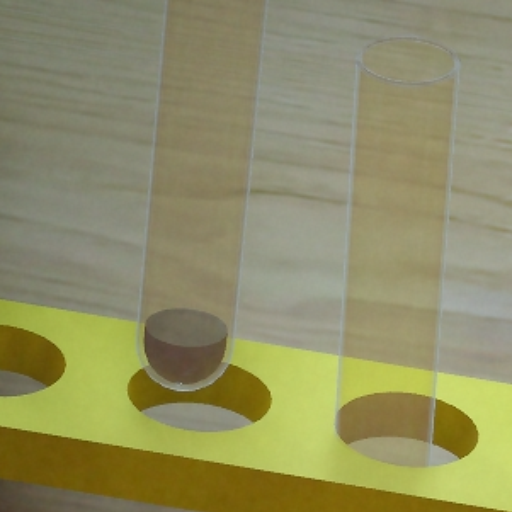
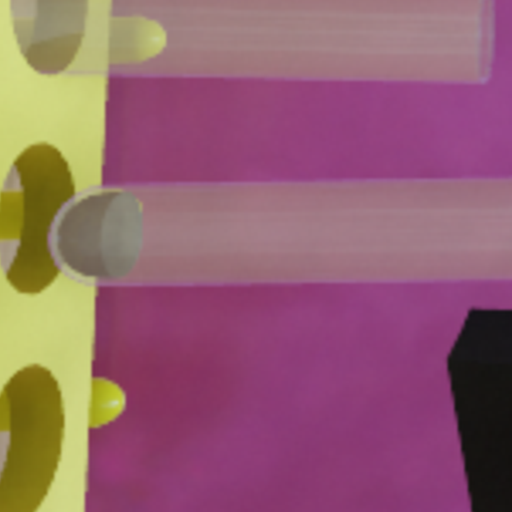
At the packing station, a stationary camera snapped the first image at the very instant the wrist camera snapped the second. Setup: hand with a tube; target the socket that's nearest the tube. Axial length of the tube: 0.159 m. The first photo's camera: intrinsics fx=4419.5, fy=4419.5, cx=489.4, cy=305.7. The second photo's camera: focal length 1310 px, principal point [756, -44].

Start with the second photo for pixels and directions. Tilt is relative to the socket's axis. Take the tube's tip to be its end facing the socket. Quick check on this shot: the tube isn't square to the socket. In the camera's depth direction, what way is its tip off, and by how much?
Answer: Away from the camera, 2°
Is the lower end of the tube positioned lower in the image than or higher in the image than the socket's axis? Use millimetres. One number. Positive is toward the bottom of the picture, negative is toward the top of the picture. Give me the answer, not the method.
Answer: 2.7
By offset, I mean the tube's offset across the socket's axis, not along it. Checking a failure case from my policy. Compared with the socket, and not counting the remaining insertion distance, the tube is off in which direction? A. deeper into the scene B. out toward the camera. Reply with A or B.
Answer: A
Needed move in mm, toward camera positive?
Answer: 1.6 mm
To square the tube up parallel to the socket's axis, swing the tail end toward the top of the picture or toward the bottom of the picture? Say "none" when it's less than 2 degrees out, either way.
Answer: none
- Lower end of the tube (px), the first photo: [181, 385]
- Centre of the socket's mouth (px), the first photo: [199, 394]
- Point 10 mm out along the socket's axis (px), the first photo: [205, 338]
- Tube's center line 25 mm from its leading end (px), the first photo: [194, 239]
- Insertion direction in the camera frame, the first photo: [-0.12, 0.87, 0.48]
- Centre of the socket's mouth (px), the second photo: [37, 217]
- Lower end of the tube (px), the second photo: [56, 235]
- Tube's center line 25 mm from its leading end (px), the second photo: [222, 233]
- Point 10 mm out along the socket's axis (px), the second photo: [105, 215]
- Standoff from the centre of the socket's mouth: 2.0 mm
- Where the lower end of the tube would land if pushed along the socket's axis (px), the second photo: [42, 236]
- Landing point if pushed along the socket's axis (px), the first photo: [179, 396]
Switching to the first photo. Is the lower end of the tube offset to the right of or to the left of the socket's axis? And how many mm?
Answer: 3.0 mm left
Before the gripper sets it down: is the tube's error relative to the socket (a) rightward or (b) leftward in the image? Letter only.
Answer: b
